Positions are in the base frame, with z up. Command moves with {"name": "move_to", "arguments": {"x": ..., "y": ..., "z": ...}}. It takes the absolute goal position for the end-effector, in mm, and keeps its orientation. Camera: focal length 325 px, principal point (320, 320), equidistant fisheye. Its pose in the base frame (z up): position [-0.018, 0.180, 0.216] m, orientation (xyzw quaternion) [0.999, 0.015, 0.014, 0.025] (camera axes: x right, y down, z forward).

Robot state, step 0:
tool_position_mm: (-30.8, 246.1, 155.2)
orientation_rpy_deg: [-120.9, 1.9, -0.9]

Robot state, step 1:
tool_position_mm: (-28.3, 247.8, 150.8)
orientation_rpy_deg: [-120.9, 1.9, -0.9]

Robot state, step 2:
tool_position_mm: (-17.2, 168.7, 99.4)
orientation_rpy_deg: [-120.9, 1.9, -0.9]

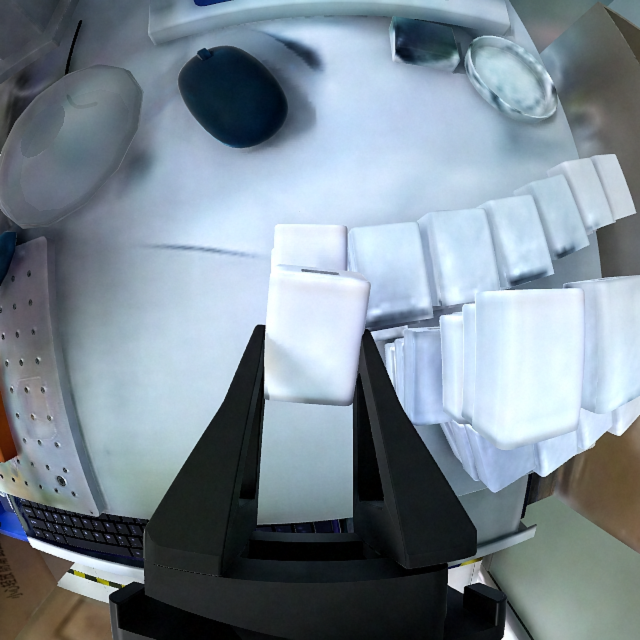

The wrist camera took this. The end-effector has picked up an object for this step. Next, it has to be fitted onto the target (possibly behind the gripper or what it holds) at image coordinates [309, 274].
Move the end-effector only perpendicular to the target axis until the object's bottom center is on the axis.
{"name": "move_to", "arguments": {"x": -19.2, "y": 189.4, "z": 99.4}}
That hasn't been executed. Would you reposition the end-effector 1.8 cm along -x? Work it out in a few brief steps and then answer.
Now at (-17.2, 168.7, 99.4)
Move by (-18.0, 0.0, 0.0)
x: -17.2 - 18.0 = -35.2
y: 168.7 + 0.0 = 168.7
z: 99.4 + 0.0 = 99.4
=> {"name": "move_to", "arguments": {"x": -35.2, "y": 168.7, "z": 99.4}}
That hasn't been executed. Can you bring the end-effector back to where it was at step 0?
{"name": "move_to", "arguments": {"x": -30.8, "y": 246.1, "z": 155.2}}
